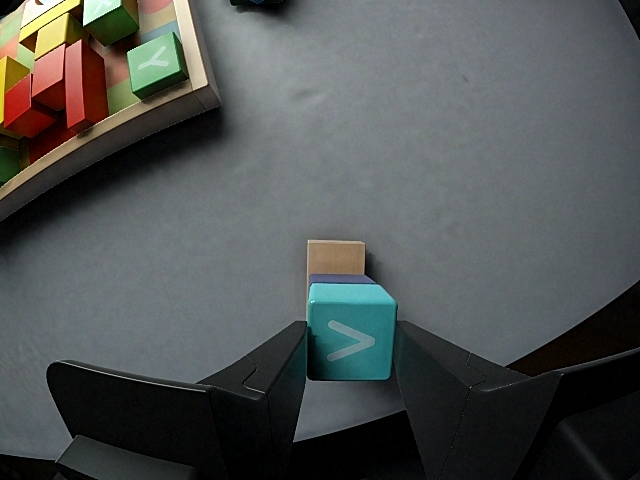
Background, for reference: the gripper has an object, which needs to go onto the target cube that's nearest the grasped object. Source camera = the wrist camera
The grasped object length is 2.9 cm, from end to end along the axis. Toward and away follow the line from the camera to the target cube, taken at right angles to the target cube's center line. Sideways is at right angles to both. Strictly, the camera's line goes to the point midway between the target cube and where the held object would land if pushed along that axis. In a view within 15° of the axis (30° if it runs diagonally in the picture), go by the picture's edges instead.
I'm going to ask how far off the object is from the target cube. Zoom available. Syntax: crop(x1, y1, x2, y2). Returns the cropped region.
crop(280, 250, 410, 380)
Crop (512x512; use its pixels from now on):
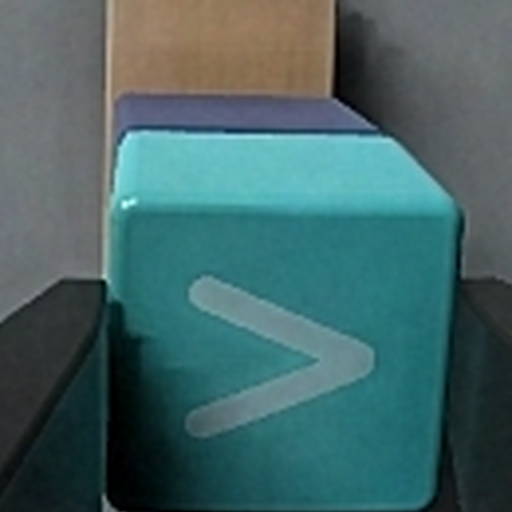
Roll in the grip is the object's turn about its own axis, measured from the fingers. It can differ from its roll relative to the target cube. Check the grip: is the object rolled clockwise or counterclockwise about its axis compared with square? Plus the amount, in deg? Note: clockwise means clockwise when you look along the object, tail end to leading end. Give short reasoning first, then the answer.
Across its leading end, its midline runs from x=116, y=264 to x=394, y=268
Square in the fingers, that would run from x=116, y=266 to x=394, y=266
So it's rolled about 1° clockwise
So: 1° clockwise
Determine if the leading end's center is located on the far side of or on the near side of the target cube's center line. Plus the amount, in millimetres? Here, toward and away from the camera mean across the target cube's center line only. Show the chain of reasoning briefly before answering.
Leading end at x=256, y=267, target cube at x=252, y=263
Gap along the axis ≈ 3.0 mm
Pushed straight on, it lands at x=252, y=260
Its miss has a component of 2.4 px to the near side
Scale that way ≈ 8.91 px/mm
Offset = 2.4 / 8.91 = 0.3 mm
So: 0.3 mm to the near side
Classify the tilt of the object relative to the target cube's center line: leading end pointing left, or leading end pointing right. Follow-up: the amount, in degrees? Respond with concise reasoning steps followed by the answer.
Leading end at x=256, y=267
20 mm back along its center line: x=273, y=330
If it were straight, that would be at x=284, y=325
The difference has a component of 12.3 px left
At about 11.21 px/mm, that's 12.3 / 11.21 = 1.1 mm
Its tail end leans asin(1.1 / 20) = 3° that way, so its leading end points right
So: 3° right
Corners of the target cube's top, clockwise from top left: x=118, y=125, x=394, y=130, x=377, y=389, x=110, y=390
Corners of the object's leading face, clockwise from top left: x=119, y=127, x=402, y=133, x=384, y=396, x=113, y=393
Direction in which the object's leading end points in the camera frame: [0.00, -0.05, 1.00]
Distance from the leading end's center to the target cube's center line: 0.3 mm
